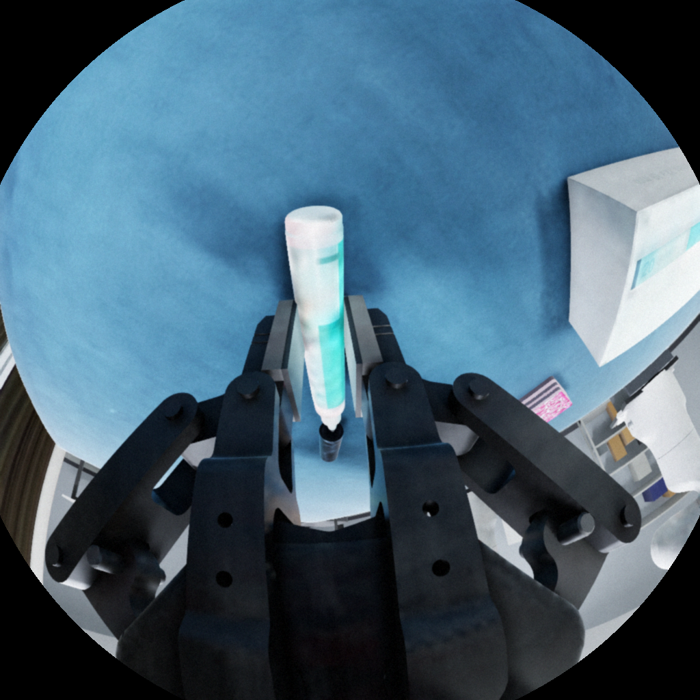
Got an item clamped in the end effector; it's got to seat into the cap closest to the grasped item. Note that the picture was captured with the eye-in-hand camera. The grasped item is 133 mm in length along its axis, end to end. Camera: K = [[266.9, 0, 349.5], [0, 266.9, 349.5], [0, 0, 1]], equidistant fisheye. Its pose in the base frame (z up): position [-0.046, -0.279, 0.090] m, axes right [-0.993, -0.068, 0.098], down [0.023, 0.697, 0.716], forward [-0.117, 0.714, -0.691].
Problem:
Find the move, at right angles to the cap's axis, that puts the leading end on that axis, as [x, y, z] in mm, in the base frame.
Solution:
[0.4, 0.0, -2.3]

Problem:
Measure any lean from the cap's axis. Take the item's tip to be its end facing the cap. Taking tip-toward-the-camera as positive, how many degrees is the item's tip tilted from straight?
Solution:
-2 degrees

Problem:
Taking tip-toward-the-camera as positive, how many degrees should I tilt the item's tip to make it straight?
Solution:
2 degrees

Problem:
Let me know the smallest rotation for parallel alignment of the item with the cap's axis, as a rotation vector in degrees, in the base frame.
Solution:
[1, 0, -6]
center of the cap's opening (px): (331, 430)
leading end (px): (332, 430)
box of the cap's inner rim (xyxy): [322, 422, 340, 439]
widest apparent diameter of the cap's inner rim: 19 px
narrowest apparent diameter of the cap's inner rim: 16 px
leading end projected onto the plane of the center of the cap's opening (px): (332, 433)
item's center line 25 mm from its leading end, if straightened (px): (335, 410)
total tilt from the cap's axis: 6°
